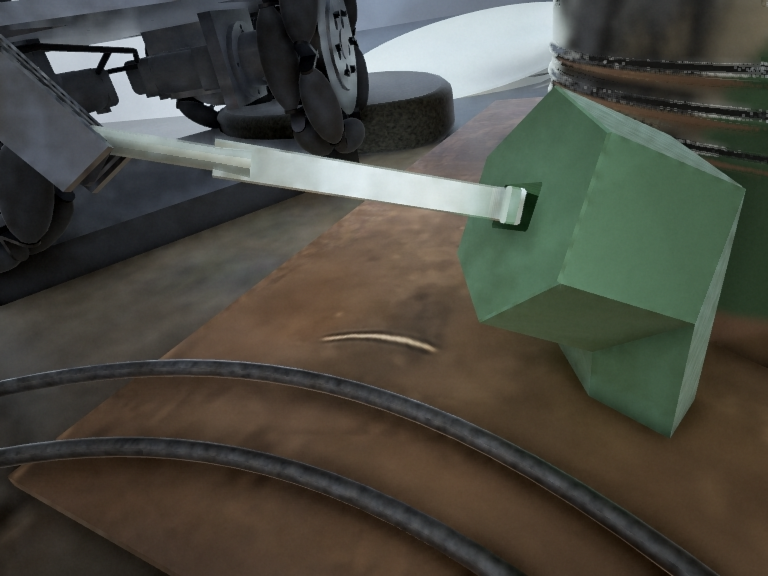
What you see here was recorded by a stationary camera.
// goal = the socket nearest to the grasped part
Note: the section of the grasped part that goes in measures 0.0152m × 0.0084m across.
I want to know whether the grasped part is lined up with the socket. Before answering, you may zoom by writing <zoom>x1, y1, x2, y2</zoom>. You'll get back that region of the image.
<zoom>300, 40, 660, 400</zoom>
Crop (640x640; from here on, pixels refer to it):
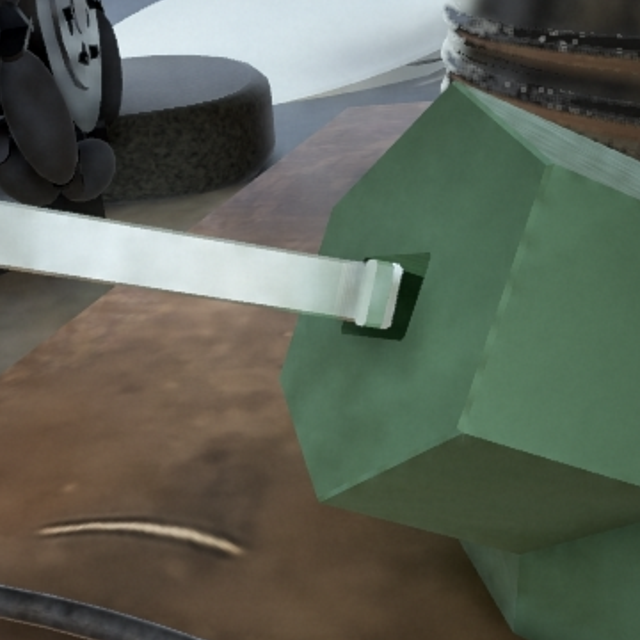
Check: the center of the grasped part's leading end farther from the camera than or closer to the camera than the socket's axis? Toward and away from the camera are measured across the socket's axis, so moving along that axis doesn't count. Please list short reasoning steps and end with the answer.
Leading end at (383, 296), socket at (382, 296)
Gap along the axis ≈ 4.6 mm
Pushed straight in, it lands at (412, 305)
Its miss has a component of 31.2 px closer to the camera
Scale that way ≈ 3.43 px/mm
Offset = 31.2 / 3.43 = 9.1 mm
=> closer
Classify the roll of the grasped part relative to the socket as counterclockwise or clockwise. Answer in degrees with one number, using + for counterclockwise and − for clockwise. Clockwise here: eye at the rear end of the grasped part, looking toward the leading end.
-3
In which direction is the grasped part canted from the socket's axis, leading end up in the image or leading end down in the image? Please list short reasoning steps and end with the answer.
Leading end at (383, 296)
30 mm back along its center line: (175, 262)
If it were straight, that would be at (184, 227)
The difference has a component of 36.4 px down in the image
At about 7.99 px/mm, that's 36.4 / 7.99 = 4.6 mm
Its rear end leans asin(4.6 / 30) = 9° that way, so its leading end points up in the image
=> up
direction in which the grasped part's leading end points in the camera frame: [0.96, 0.10, 0.24]
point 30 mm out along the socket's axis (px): (199, 232)
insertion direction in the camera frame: [0.93, 0.25, 0.28]
